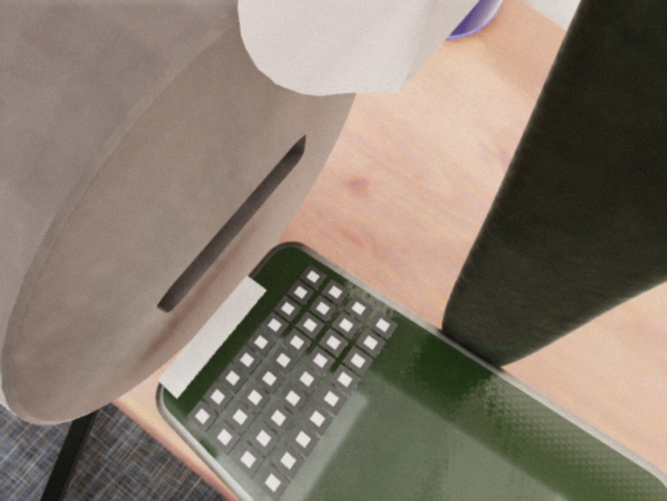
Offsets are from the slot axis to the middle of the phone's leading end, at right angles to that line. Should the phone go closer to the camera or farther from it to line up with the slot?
Closer

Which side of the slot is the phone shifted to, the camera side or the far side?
The far side, 10 mm.

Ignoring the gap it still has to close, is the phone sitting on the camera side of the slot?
No

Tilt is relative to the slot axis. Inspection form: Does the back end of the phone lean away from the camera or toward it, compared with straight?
The back end leans 15° toward the camera.

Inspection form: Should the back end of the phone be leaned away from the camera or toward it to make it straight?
The back end should be leaned 15° away from the camera.

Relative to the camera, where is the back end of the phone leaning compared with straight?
Toward the camera

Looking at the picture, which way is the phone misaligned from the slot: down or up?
Down

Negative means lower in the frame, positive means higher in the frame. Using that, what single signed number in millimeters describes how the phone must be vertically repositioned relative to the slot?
+22 mm
